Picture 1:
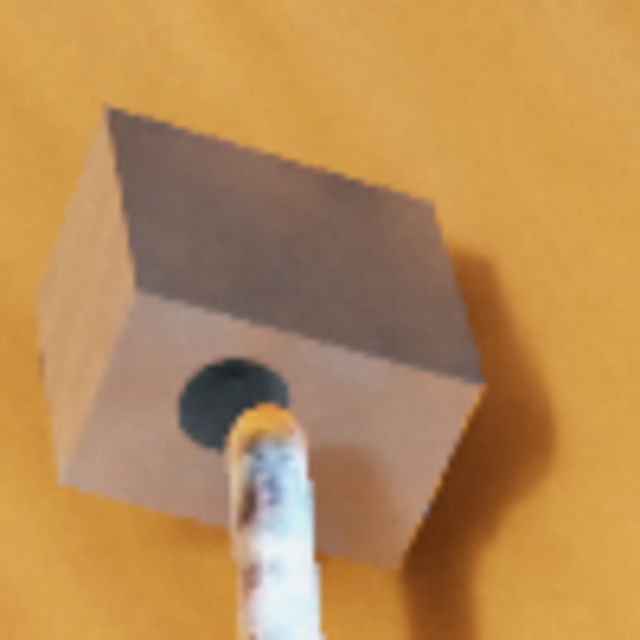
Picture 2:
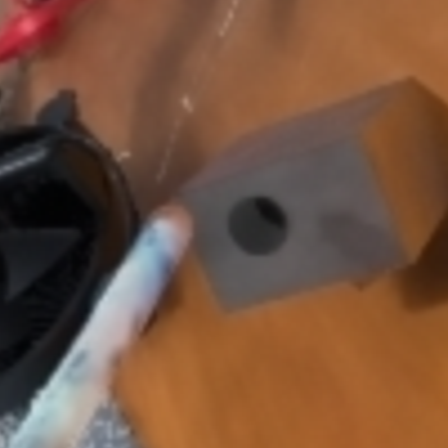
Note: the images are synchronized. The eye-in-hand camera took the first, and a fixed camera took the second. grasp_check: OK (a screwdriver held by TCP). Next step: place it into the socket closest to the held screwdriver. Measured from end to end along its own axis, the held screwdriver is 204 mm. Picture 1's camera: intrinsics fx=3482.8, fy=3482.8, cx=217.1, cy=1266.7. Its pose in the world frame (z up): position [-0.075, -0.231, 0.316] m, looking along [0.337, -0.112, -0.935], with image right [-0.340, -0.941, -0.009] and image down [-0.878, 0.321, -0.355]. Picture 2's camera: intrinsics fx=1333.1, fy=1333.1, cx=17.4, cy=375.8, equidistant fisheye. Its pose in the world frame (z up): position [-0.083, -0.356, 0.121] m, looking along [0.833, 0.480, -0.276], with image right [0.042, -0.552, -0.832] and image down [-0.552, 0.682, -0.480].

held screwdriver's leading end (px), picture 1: (263, 425)
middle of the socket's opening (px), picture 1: (233, 406)
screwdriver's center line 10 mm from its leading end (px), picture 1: (275, 511)
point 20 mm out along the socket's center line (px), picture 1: (258, 529)
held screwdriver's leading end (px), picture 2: (173, 219)
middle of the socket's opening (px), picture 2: (257, 225)
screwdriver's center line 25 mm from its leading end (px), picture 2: (128, 318)
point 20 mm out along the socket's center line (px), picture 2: (211, 275)
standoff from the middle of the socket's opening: 18.6 mm
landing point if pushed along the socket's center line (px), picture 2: (219, 178)
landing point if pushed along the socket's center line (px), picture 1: (240, 313)
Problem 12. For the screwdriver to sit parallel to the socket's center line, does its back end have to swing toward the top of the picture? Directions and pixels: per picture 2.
yes
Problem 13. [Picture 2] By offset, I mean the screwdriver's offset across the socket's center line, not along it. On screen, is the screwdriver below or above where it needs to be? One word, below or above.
above
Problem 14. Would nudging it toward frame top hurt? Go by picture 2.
Yes
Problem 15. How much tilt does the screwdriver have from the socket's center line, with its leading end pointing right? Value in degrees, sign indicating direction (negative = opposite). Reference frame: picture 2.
-10
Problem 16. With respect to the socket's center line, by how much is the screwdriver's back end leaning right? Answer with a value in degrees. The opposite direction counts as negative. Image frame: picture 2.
10
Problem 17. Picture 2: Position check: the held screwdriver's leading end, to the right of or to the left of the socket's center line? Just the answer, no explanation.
left
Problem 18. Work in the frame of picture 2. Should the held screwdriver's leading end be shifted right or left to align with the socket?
right
